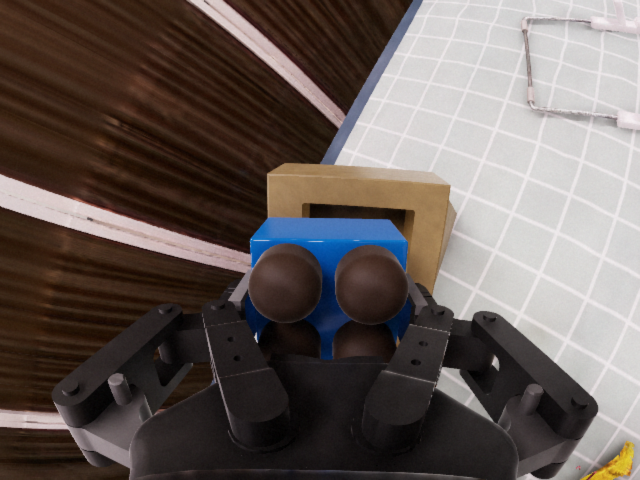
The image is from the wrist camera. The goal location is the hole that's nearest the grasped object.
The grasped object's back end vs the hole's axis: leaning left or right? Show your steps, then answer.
Leading end at (327, 276)
50 mm back along its center line: (327, 326)
If it were straight, that would be at (315, 335)
The difference has a component of 10.7 px right
At about 2.63 px/mm, that's 10.7 / 2.63 = 4.1 mm
Its back end leans asin(4.1 / 50) = 5° that way, so its leading end points left
=> Right

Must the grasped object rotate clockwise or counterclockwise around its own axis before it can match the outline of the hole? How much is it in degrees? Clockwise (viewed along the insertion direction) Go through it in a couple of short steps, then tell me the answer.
Across its leading end, its midline runs from (269, 274) to (386, 276)
Matched to the hole, that would run from (269, 273) to (386, 278)
So it's rolled about 1° counterclockwise
=> Clockwise, 1°

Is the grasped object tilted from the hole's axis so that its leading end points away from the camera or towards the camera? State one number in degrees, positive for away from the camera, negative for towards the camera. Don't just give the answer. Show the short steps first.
If it were straight, the grasped object would be seen about 28° from end-on
It's seen about 23° from end-on
Its back end leans 28 - 23 = 5° towards the camera, so its leading end points away from the camera
=> 5

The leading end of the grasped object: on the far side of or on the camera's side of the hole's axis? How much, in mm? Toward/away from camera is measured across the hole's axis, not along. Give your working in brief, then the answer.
Leading end at (327, 276), hole at (355, 258)
Gap along the axis ≈ 23.2 mm
Pushed straight in, it lands at (331, 257)
Its miss has a component of 2.1 px away from the camera
Scale that way ≈ 1.56 px/mm
Offset = 2.1 / 1.56 = 1.3 mm
=> Far side, 1.3 mm
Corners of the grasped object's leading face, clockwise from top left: (267, 217), (391, 219), (381, 327), (272, 324)
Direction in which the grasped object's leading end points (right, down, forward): [0.03, -0.28, 0.96]
